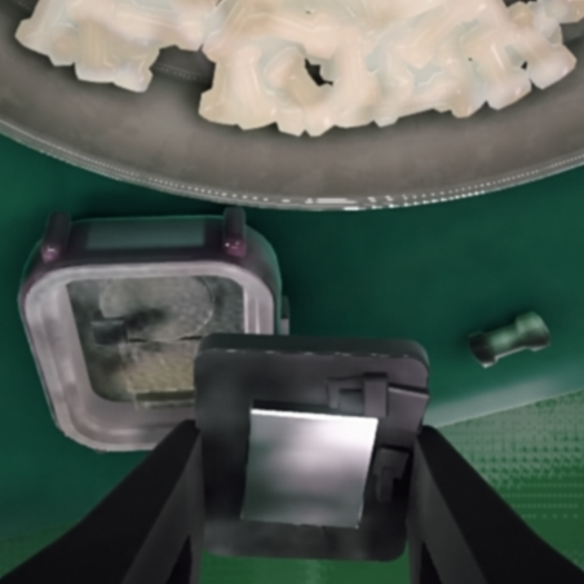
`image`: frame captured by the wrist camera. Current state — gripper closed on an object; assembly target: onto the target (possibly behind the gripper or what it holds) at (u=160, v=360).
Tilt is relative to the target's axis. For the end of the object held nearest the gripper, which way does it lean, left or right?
left
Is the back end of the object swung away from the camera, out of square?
No
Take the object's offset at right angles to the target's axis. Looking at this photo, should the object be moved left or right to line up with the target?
It should be moved left.
